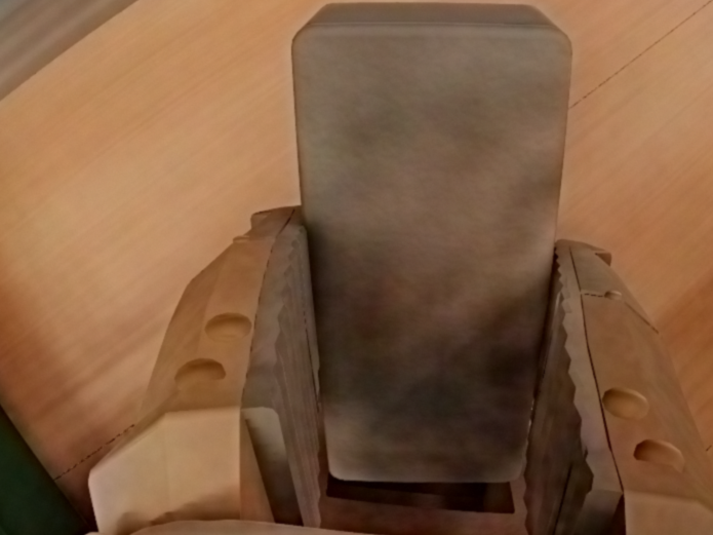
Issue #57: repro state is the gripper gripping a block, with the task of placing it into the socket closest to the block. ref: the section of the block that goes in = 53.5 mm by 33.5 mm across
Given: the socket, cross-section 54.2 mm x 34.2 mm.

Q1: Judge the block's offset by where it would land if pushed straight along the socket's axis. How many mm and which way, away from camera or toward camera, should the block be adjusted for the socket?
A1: 3.1 mm toward the camera.
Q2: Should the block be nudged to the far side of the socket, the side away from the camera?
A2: No
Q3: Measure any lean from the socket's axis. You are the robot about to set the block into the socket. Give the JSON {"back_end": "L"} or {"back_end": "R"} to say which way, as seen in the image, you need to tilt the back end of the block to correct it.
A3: {"back_end": "R"}
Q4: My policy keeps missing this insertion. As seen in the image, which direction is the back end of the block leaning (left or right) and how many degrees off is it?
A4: Left, 7.6 degrees
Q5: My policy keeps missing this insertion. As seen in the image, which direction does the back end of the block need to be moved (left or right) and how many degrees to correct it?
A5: Right, 7.6 degrees
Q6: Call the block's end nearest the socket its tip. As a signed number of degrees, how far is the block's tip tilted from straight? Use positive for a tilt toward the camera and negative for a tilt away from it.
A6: -7.5°
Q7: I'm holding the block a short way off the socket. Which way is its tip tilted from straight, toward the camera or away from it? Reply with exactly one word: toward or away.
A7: away
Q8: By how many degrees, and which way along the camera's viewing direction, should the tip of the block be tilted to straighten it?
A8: 7.5° toward the camera
